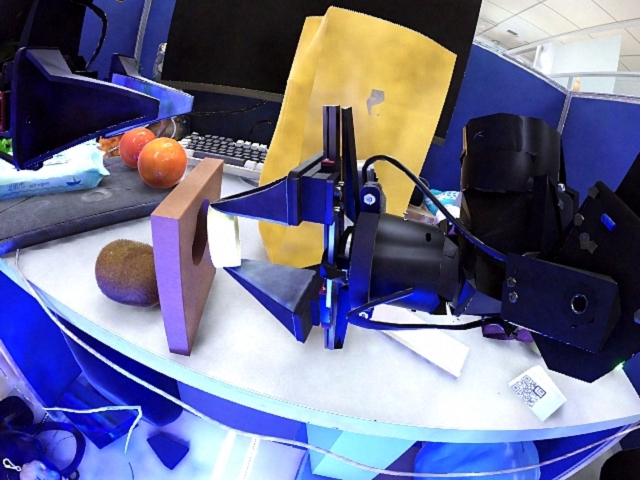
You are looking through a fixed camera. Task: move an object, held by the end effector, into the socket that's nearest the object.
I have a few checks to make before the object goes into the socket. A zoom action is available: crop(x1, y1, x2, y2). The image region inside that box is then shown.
crop(150, 170, 280, 300)
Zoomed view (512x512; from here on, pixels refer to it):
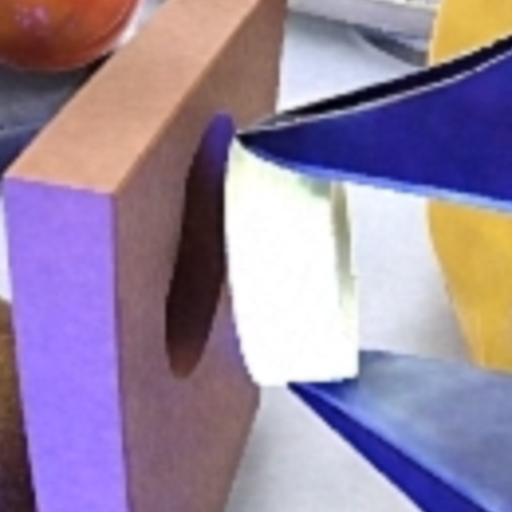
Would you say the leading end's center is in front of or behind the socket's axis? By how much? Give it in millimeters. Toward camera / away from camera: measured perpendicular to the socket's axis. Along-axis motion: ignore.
Unclear from this view: somewhere between 12 mm in front and 2 mm behind. A closer look or another angle would help.
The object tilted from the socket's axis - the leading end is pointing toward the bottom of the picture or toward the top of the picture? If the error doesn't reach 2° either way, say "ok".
Down
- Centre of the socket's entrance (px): (203, 246)
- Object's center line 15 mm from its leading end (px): (329, 250)
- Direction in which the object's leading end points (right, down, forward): [-0.98, 0.09, -0.20]
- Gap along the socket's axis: 9 mm
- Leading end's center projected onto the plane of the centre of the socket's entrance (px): (202, 249)
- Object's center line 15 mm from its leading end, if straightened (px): (328, 270)
